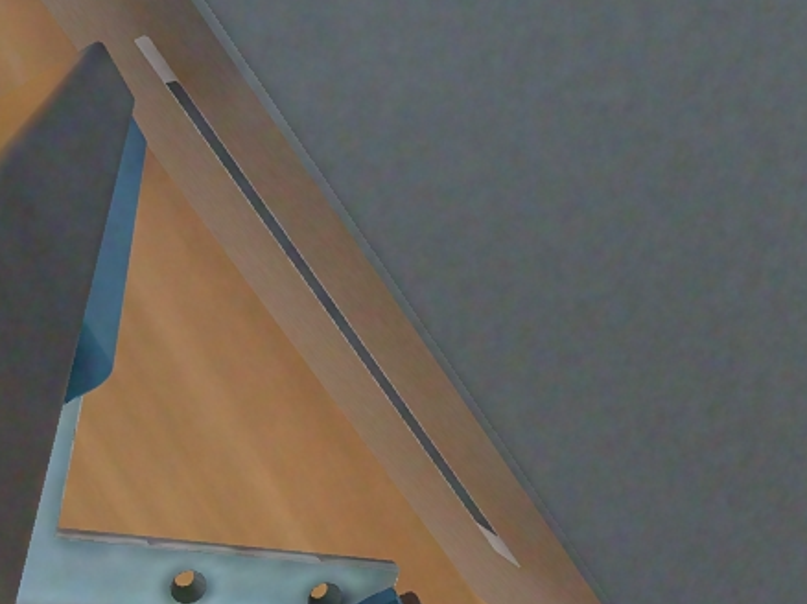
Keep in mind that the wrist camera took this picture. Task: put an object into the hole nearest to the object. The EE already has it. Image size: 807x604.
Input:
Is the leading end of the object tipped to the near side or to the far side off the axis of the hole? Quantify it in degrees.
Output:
near side, 2°
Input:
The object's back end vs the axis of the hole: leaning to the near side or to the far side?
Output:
far side
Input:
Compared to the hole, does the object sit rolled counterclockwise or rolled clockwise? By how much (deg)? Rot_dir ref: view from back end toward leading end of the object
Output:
clockwise, 2°
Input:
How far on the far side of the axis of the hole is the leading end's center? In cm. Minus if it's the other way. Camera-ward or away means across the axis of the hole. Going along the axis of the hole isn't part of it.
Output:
0.01
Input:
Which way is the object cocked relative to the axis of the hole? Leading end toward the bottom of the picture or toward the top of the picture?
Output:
down
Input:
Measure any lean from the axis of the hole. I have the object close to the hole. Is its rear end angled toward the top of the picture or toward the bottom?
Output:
Top
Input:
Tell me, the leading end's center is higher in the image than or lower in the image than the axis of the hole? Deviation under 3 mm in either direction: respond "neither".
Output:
neither
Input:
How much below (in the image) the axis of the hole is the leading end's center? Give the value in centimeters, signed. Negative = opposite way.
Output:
-0.03
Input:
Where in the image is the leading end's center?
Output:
[274, 377]
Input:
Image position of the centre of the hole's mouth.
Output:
[343, 325]
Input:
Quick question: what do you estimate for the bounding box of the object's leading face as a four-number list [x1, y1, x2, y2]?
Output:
[118, 141, 406, 577]
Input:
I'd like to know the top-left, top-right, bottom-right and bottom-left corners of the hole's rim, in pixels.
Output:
[165, 82], [177, 80], [499, 538], [476, 522]
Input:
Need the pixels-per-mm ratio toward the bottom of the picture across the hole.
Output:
11.0
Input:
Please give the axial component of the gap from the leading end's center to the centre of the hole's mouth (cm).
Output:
0.79 cm
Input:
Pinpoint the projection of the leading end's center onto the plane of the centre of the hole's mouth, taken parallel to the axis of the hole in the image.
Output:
[340, 323]
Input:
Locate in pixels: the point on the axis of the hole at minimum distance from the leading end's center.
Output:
[276, 380]
